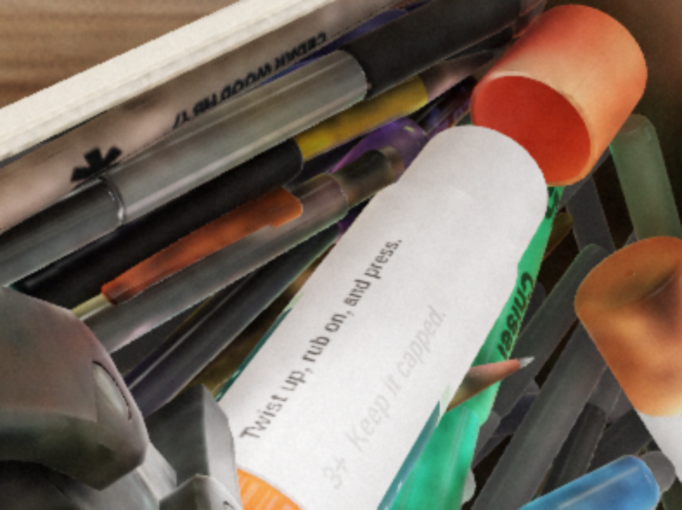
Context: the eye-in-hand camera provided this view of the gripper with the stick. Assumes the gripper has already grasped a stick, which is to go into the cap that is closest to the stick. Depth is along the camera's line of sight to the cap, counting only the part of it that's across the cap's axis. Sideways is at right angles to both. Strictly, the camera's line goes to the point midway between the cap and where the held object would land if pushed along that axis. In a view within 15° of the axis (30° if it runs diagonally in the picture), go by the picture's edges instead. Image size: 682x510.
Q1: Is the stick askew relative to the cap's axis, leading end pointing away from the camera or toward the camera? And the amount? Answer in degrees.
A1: away, 10°
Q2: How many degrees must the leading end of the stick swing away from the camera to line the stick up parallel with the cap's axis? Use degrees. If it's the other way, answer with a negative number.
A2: -10
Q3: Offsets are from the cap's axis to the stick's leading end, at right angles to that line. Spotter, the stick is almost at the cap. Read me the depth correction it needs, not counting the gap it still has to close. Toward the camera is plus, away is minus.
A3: -5.3 mm
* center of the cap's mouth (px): (531, 130)
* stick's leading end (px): (482, 185)
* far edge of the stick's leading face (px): (450, 226)
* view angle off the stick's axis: 40°
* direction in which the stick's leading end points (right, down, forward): [0.37, -0.47, 0.80]
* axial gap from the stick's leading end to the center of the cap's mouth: 22.4 mm
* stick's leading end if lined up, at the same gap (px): (473, 203)
